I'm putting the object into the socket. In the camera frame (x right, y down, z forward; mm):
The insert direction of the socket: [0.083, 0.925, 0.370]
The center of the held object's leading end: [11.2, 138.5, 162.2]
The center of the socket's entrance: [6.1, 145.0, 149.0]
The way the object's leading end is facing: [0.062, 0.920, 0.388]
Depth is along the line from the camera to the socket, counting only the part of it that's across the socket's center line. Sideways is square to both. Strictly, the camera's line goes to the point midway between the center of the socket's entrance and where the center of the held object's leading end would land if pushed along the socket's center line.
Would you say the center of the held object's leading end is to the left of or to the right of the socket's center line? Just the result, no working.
Right

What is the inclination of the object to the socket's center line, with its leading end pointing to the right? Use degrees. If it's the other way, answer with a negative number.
-1

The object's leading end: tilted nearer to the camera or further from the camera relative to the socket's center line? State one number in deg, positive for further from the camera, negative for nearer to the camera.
1

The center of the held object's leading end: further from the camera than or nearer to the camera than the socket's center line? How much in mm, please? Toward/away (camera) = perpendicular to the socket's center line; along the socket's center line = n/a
Further, 14.3 mm
